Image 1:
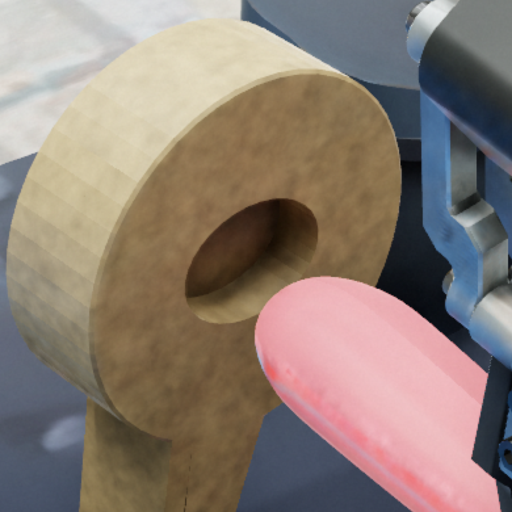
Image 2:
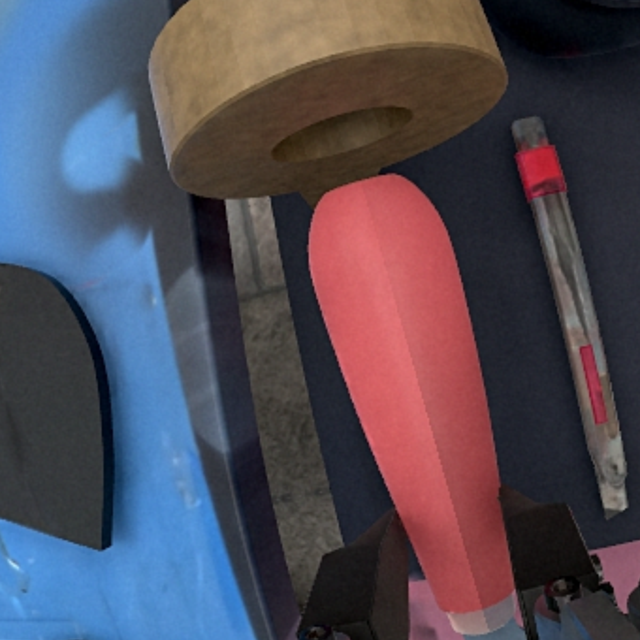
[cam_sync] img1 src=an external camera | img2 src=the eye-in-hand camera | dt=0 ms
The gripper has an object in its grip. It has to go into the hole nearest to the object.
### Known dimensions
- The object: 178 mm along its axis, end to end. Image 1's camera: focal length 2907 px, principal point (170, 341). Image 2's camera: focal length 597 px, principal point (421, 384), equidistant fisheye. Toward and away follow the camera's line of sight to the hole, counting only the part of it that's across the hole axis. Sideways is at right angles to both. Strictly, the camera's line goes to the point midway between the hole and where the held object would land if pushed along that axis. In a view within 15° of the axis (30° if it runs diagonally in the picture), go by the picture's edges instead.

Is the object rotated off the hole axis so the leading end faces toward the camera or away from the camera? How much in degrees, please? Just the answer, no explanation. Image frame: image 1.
Toward, 3°
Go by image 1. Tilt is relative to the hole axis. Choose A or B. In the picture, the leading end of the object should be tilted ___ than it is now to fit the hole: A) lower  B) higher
A
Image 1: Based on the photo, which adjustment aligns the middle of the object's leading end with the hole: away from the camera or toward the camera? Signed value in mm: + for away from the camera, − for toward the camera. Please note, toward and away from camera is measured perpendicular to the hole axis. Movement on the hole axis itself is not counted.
-3.3
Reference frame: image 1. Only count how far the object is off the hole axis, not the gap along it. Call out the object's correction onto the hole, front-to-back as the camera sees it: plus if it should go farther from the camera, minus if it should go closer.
-3.3 mm
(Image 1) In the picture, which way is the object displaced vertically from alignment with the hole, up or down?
Down
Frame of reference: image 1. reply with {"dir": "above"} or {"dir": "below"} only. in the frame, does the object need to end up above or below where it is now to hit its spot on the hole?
{"dir": "above"}
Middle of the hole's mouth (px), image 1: (252, 261)
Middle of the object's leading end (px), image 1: (290, 308)
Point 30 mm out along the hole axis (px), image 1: (366, 335)
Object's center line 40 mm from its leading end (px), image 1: (443, 428)
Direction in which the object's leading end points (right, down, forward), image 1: [-0.63, -0.51, 0.58]
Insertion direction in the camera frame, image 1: [-0.64, -0.44, 0.63]
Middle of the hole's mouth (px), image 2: (342, 134)
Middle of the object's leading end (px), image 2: (358, 183)
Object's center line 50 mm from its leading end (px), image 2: (424, 399)
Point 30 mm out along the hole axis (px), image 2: (381, 265)
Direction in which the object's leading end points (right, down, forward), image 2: [-0.29, -0.94, -0.18]
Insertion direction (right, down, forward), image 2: [-0.29, -0.95, -0.10]
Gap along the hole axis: 10.5 mm
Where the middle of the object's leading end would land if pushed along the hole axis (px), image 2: (345, 141)
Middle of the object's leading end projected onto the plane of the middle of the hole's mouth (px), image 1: (251, 283)
